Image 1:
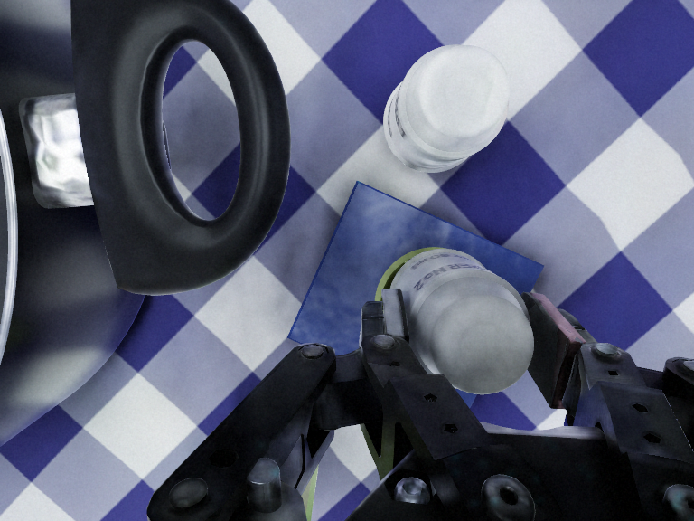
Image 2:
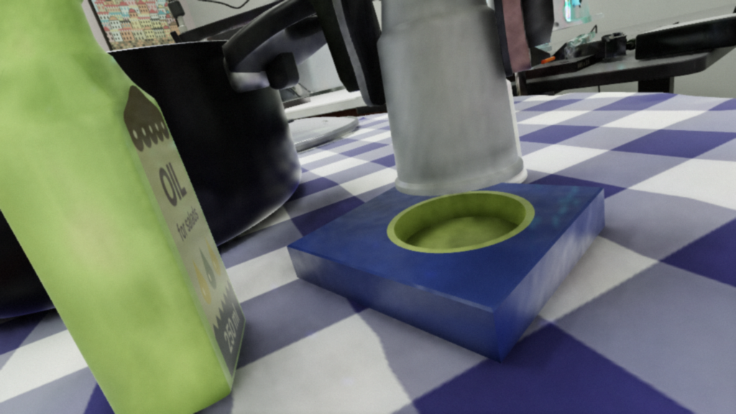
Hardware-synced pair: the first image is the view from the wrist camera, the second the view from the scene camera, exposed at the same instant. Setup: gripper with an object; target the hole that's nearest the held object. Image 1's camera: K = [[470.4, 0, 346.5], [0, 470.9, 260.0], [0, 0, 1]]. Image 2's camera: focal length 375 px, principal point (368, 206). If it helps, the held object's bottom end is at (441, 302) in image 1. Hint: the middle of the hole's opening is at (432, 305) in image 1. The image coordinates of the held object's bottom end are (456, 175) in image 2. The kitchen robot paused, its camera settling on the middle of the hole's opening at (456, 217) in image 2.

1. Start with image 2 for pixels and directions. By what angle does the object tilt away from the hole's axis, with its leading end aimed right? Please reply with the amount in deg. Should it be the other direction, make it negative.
-1

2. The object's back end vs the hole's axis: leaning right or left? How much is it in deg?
right, 1°

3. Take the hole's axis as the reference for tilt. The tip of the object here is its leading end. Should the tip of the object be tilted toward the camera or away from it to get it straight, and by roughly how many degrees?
Away from the camera, 3°

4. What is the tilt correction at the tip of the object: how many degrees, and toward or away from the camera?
3° away from the camera

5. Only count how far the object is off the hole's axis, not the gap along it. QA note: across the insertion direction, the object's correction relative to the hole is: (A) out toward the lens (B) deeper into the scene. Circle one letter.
A

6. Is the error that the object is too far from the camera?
Yes
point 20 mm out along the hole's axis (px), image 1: (440, 316)
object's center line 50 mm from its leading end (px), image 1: (468, 330)
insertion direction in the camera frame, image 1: [0.03, -0.15, 0.99]
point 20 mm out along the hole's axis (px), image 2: (447, 166)
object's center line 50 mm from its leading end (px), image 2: (434, 31)
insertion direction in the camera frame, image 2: [0.23, 0.91, 0.33]
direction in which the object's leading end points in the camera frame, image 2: [0.21, 0.94, 0.28]
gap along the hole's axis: 14.5 mm
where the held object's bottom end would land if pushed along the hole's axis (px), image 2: (462, 211)
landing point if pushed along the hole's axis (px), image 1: (436, 294)
